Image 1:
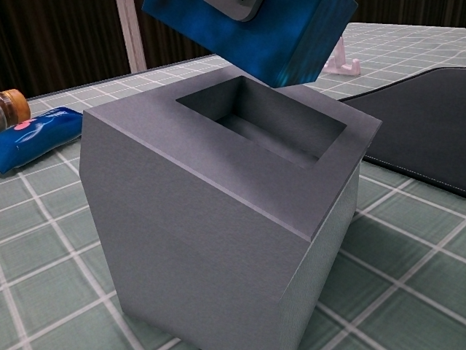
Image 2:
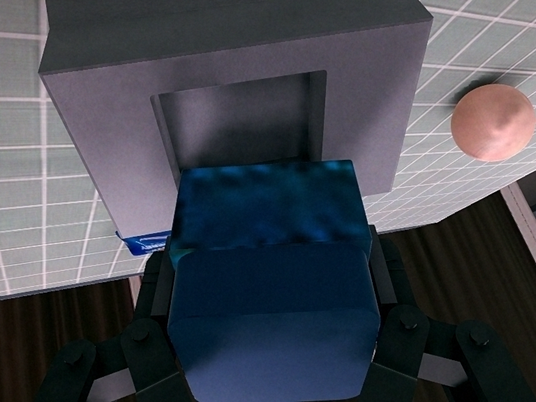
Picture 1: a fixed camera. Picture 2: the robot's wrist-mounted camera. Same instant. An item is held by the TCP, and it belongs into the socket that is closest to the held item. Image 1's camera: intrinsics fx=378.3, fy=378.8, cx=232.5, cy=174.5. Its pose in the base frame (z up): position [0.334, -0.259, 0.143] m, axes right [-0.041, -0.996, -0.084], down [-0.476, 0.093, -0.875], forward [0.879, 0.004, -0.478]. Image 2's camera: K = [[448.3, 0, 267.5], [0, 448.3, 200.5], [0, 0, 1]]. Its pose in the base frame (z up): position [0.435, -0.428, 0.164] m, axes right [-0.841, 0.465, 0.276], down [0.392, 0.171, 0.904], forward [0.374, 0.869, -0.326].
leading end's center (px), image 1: (238,50)
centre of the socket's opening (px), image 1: (269,113)
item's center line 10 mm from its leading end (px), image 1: (248,28)
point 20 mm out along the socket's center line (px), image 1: (283,73)
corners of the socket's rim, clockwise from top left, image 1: (173,100), (242,75), (347,125), (308,171)
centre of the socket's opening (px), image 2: (246,148)
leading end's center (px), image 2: (270,222)
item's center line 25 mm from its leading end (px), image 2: (272,271)
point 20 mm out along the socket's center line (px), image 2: (254,184)
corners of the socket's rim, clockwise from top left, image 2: (148,95), (327,69), (319,188), (183,211)
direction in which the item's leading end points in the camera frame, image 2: [-0.03, -0.70, 0.72]
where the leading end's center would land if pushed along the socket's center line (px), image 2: (261,183)
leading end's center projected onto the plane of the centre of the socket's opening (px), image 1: (224,96)
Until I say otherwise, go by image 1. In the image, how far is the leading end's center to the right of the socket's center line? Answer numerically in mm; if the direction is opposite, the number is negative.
-22.3
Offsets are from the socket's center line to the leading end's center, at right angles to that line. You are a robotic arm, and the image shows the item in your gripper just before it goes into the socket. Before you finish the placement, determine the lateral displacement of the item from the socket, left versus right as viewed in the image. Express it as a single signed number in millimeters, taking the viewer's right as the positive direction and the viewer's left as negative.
-22.3 mm
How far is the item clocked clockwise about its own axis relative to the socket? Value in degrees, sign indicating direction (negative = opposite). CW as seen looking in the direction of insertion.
0
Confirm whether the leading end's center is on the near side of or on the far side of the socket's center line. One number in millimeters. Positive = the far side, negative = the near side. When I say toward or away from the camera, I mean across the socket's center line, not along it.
3.3
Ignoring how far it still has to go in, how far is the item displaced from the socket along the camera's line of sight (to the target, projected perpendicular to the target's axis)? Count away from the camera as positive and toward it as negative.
+3.3 mm
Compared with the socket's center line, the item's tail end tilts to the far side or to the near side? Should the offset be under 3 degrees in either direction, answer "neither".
far side
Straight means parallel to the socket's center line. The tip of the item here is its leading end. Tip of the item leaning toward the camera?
Yes
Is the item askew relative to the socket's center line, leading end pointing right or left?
left
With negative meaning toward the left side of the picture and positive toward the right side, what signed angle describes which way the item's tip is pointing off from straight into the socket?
-8°
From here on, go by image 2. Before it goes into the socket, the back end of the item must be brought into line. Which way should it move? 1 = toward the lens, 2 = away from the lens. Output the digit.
2
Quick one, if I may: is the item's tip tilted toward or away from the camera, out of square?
Away
